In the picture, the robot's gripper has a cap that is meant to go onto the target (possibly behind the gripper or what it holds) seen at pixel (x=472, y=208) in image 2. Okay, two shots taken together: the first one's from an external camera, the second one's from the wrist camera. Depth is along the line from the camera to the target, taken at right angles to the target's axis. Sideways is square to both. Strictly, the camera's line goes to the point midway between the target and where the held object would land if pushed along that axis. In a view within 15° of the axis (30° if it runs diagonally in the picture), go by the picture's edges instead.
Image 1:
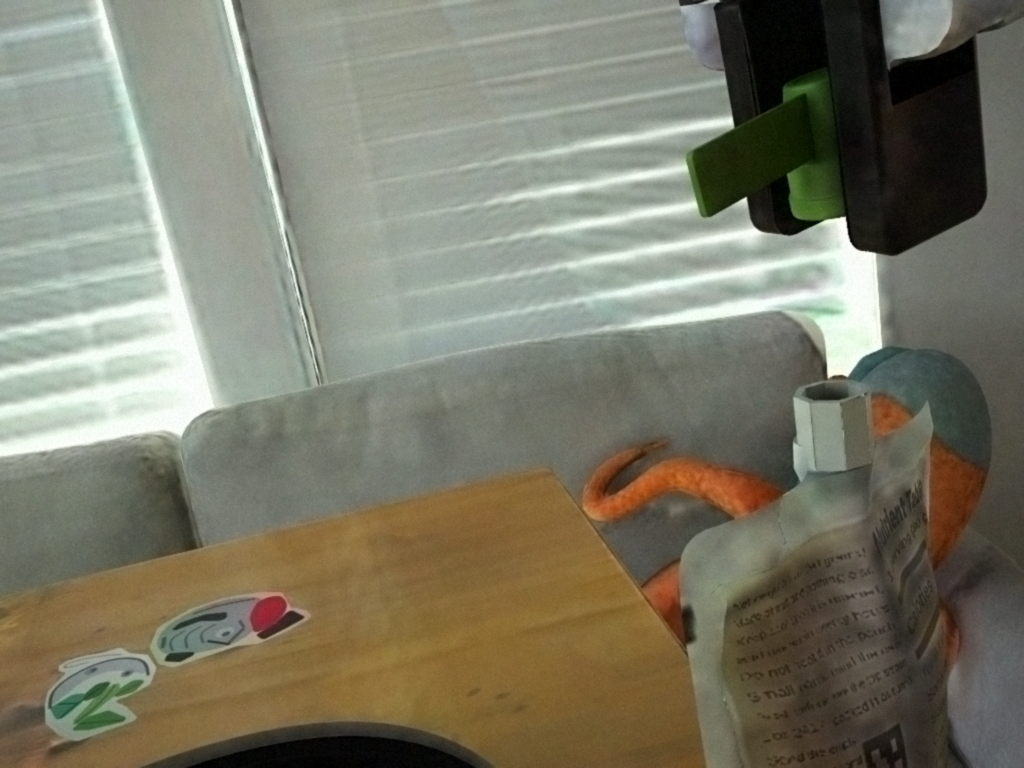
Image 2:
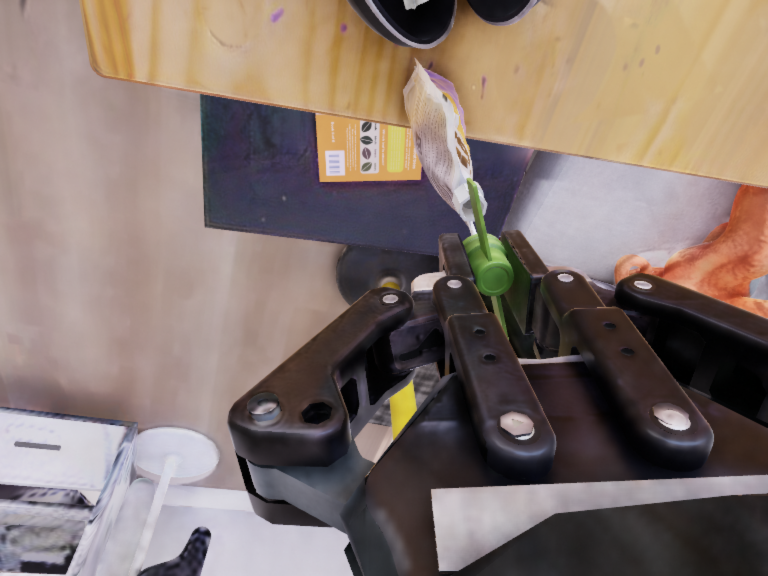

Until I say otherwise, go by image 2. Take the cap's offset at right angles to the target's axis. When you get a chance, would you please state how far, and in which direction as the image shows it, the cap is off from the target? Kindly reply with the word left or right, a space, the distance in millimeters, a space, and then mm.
left 5.8 mm
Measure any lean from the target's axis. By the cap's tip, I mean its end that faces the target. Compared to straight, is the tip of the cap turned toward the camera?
No
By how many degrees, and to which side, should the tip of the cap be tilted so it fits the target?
5° to the right
